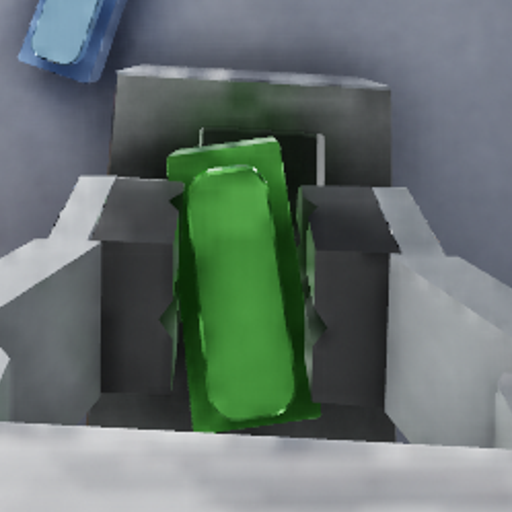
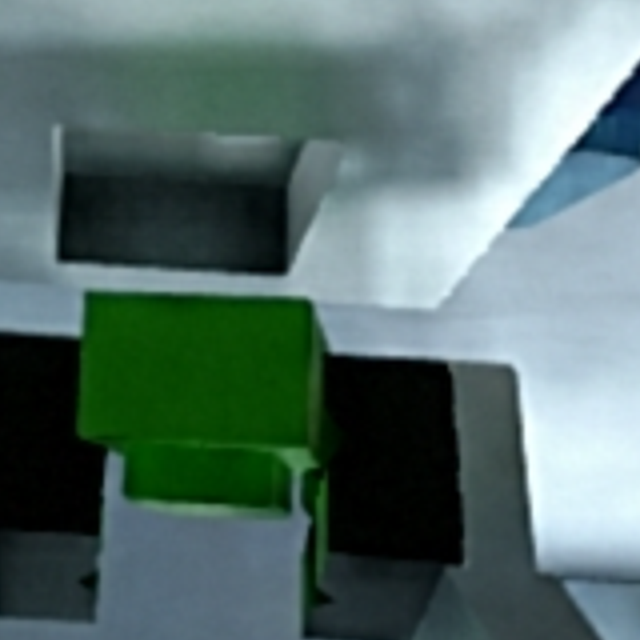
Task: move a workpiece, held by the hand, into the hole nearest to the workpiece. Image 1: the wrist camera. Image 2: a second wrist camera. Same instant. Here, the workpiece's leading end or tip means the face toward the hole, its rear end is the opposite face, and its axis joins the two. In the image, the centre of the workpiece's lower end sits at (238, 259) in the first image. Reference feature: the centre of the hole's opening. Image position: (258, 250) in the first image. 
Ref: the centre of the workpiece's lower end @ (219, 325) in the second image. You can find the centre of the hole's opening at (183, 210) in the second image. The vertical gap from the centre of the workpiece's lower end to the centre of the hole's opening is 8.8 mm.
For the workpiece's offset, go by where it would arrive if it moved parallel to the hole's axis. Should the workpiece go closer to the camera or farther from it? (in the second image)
Closer

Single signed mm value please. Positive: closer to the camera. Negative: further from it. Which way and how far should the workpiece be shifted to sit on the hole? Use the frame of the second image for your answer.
1.5

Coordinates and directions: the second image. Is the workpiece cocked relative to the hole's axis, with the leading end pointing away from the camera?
No

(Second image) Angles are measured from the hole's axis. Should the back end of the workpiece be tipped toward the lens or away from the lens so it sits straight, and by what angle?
Toward the lens, 6°

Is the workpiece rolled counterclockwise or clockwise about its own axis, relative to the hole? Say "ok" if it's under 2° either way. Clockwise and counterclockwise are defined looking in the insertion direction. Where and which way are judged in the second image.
Counterclockwise

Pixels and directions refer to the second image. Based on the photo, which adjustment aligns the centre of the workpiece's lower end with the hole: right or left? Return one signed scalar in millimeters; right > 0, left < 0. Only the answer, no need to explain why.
-3.1

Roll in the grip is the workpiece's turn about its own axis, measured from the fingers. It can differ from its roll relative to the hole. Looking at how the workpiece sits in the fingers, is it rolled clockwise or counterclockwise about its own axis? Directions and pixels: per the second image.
Counterclockwise

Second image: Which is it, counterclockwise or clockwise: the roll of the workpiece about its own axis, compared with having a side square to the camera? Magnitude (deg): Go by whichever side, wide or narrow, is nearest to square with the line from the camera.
Counterclockwise, 6°
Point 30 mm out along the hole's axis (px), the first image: (268, 344)
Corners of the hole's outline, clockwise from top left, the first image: (200, 126), (324, 133), (322, 386), (187, 375)
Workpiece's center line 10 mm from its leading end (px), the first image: (239, 278)
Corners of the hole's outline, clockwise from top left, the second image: (53, 123), (349, 142), (286, 278), (54, 263)
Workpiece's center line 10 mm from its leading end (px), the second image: (214, 456)
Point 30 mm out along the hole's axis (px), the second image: (167, 604)
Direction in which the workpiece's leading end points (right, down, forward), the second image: [0.06, -0.96, 0.27]
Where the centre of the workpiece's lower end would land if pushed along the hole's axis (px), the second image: (223, 217)
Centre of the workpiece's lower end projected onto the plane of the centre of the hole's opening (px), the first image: (238, 239)
